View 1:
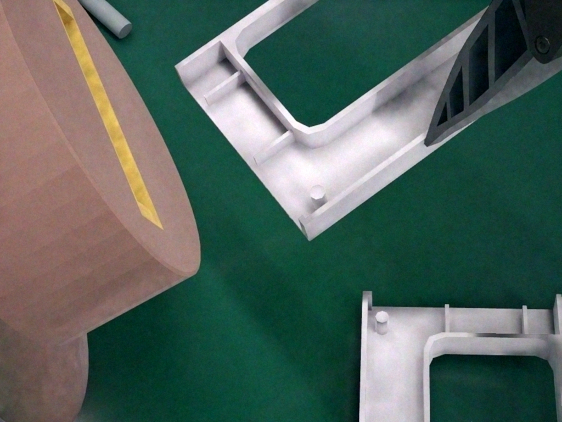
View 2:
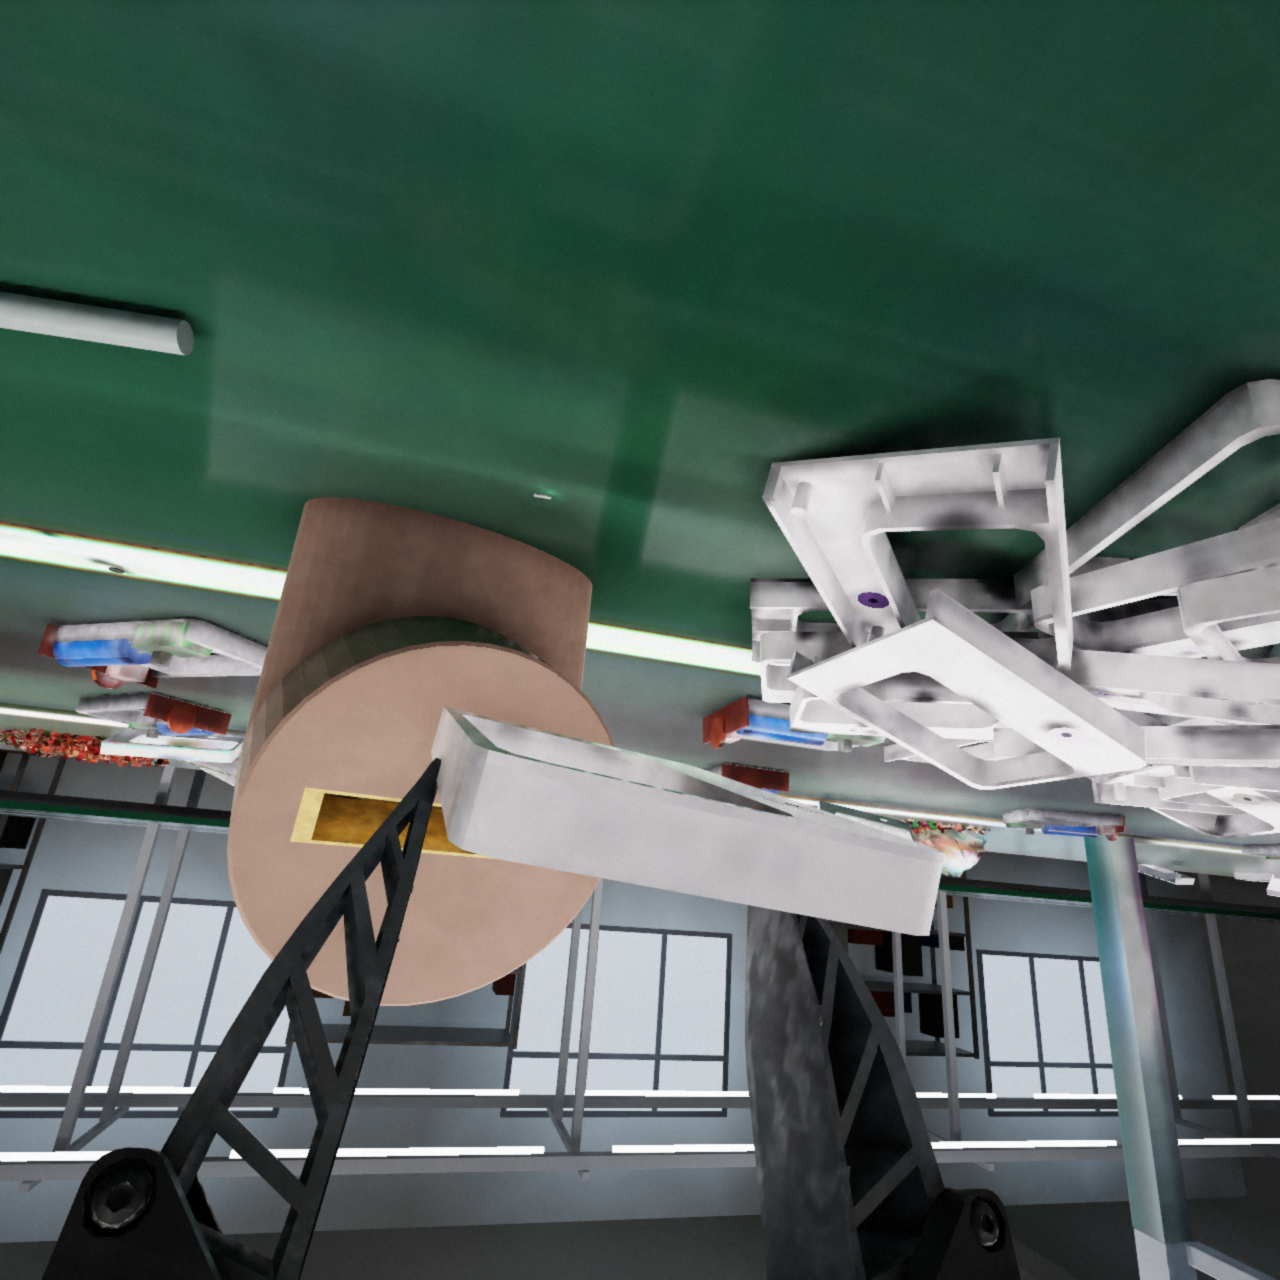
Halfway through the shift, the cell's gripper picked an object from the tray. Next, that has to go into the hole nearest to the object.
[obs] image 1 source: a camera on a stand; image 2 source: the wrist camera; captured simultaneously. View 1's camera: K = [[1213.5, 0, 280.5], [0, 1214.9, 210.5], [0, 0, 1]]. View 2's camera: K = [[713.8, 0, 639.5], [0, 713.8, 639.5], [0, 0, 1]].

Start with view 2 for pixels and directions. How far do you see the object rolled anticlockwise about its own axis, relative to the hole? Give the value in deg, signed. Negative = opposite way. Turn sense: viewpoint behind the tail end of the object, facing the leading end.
-1.2
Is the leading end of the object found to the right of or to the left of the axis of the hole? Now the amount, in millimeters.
25.4 mm right
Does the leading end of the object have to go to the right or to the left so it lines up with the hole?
Left
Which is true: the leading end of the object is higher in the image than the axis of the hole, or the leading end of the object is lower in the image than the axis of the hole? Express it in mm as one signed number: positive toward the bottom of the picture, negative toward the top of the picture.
-23.6
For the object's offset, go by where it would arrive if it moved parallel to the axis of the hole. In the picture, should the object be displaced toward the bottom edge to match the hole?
Yes
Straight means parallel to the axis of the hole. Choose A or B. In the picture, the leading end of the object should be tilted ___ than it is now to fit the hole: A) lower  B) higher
B
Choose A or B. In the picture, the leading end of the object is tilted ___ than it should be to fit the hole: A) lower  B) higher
A
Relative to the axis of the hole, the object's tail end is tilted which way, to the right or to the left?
Left
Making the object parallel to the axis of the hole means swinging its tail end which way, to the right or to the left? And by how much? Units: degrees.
8.2° right
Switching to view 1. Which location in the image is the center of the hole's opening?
(103, 104)
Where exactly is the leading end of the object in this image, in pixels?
(240, 151)
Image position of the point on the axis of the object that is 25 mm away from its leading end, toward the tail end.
(312, 100)
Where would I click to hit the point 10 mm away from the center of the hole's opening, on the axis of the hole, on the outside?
(136, 86)
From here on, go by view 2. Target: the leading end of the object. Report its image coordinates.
(568, 758)
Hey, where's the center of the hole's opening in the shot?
(448, 830)
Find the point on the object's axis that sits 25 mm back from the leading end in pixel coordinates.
(592, 772)
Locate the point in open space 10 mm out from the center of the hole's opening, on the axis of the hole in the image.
(457, 846)
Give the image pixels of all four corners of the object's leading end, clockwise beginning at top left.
(443, 706), (690, 765), (681, 806), (431, 751)
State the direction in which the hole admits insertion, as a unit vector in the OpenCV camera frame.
[-0.45, -0.19, 0.87]
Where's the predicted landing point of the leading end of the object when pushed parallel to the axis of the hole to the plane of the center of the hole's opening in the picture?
(538, 730)
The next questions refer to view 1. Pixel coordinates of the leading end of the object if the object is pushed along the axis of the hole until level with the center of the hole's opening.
(170, 190)
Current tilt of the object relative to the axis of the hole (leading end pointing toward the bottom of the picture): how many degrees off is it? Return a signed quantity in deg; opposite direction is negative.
5.7
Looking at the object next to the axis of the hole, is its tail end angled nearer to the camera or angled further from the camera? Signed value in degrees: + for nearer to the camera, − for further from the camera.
-15.5
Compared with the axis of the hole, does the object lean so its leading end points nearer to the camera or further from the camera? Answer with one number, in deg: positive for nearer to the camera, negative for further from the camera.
15.5
